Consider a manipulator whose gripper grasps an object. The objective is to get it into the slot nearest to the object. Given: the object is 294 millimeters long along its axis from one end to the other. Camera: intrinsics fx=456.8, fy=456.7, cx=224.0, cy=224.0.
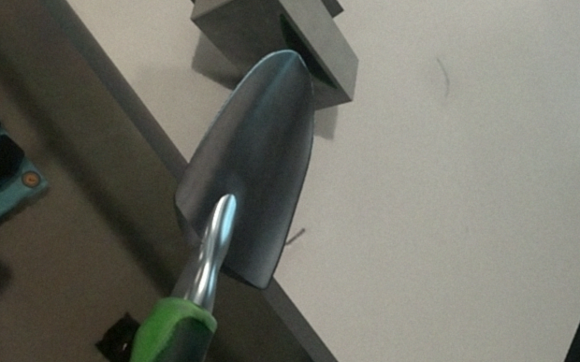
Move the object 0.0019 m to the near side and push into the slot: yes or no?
No. Swing the object's back end 11° right and 7° to the far side, pivoting on its leading end. Then make that move, and guide it straight in.
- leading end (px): [303, 62]
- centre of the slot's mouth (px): [304, 56]
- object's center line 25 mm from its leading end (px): [289, 92]
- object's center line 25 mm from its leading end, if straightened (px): [296, 98]
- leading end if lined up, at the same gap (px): [304, 60]
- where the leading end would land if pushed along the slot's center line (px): [304, 59]
